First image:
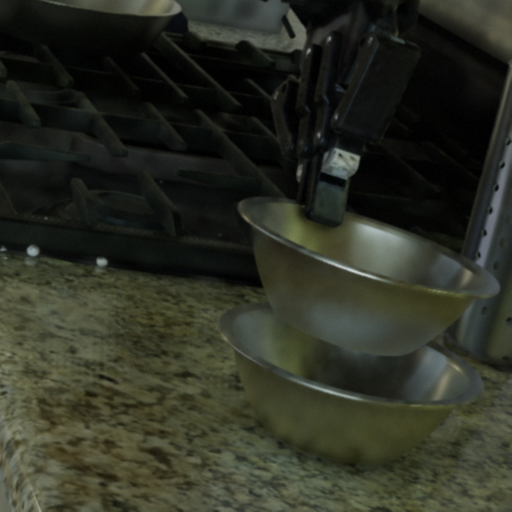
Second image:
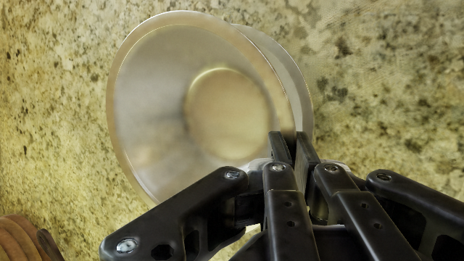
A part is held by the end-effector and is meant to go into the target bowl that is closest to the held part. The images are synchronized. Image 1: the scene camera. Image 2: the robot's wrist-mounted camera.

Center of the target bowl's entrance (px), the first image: [350, 351]
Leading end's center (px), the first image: [340, 329]
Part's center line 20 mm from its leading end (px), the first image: [351, 294]
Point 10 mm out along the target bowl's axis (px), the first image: [354, 333]
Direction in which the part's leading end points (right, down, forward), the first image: [-0.27, 0.94, 0.21]
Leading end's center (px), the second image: [226, 116]
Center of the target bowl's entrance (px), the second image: [222, 119]
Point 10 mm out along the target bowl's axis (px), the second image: [215, 121]
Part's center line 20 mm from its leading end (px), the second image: [210, 122]
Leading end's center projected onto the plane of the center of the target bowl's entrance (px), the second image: [232, 115]
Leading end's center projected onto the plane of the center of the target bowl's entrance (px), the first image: [336, 344]

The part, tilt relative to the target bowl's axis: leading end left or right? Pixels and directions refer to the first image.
Left

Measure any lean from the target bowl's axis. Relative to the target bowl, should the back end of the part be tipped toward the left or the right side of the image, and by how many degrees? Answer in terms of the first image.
Toward the left side, 4.1 degrees

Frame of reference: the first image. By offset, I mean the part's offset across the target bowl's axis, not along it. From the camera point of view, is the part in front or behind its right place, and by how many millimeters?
Behind, 5 mm

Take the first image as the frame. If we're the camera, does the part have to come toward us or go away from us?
toward us

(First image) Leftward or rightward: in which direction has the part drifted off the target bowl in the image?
Leftward

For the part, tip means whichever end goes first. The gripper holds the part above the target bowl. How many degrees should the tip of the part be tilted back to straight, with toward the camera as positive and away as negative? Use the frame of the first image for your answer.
-2.9°

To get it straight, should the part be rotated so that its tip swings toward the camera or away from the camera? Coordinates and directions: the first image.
Away from the camera
